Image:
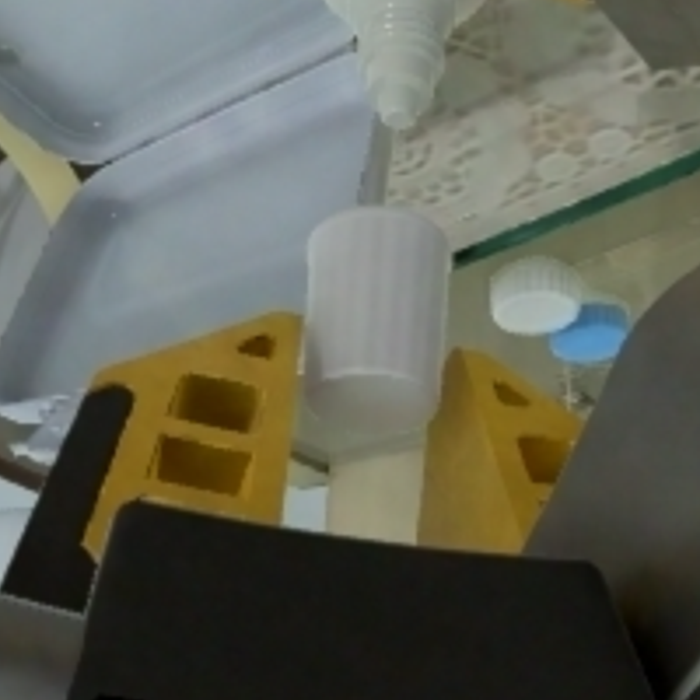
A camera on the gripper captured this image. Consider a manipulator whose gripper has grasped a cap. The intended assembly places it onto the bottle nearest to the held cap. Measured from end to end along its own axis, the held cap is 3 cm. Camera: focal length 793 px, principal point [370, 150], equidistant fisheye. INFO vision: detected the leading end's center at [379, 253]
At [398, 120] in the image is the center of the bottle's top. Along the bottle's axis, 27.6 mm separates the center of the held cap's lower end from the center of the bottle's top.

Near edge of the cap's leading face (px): [382, 203]
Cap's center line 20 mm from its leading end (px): [374, 351]
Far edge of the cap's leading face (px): [377, 296]
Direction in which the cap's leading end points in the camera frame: [0.05, -0.68, 0.73]
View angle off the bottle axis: 46.8°
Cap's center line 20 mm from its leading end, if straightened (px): [373, 358]
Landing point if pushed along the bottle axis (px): [387, 133]
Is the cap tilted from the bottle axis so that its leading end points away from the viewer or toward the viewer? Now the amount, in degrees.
6.2° away
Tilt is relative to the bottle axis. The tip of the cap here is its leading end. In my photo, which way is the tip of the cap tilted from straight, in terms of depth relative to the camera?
Away from the camera
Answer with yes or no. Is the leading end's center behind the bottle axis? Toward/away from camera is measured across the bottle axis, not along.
Yes
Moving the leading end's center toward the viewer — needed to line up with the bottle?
Yes
